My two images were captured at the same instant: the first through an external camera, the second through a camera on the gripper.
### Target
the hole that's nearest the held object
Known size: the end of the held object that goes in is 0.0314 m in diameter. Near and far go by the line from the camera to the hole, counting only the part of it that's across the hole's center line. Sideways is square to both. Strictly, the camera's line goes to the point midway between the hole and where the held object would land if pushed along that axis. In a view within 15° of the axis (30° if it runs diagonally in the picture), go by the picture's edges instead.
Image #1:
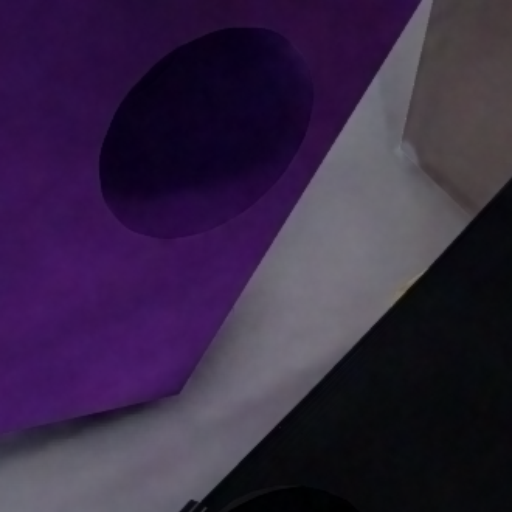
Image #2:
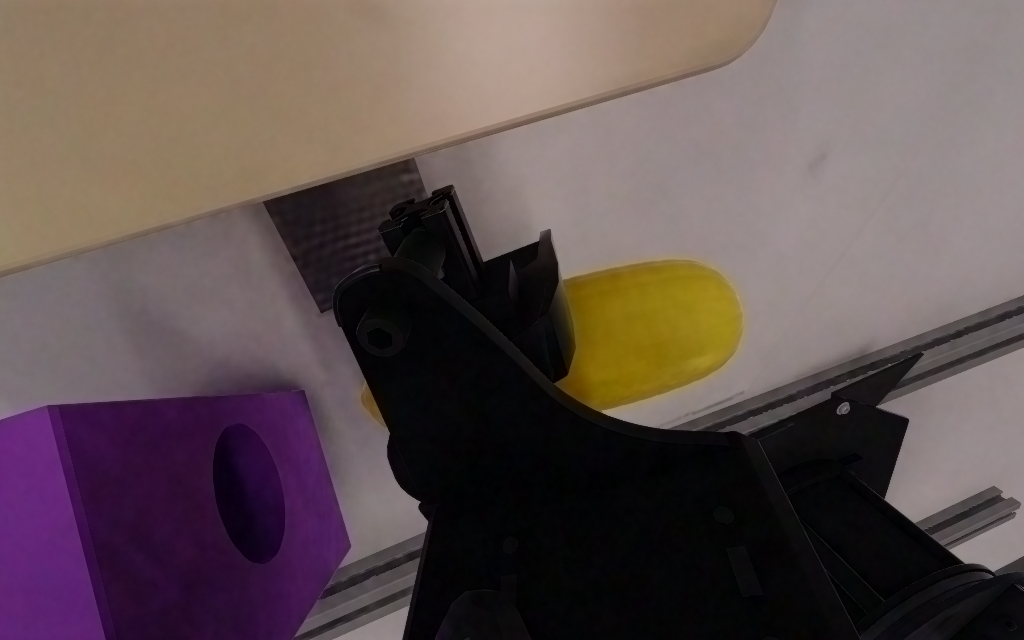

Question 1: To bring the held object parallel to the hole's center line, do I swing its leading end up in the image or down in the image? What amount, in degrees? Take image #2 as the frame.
5 deg down

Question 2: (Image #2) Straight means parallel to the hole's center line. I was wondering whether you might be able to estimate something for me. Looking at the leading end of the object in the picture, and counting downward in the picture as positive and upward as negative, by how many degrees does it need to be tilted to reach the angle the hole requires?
+5°

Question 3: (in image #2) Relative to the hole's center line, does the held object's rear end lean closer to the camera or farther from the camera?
closer

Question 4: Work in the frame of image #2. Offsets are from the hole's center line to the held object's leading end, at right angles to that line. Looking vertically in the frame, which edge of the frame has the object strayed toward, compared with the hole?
The top edge

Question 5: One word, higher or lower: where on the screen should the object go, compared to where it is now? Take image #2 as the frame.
lower

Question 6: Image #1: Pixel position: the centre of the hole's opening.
[214, 144]

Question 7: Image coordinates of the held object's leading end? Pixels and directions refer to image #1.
[398, 294]

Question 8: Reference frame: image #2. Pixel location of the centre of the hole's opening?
[253, 490]

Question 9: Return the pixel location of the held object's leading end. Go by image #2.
[362, 400]

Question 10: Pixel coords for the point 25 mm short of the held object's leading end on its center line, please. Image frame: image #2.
[451, 377]

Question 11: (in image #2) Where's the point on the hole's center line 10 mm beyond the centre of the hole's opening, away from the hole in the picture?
[293, 475]

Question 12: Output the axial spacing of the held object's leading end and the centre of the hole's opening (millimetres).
31.3

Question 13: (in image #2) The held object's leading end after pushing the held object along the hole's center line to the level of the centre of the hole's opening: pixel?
[239, 442]

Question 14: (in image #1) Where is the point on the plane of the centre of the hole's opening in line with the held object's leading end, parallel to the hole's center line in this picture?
[273, 154]
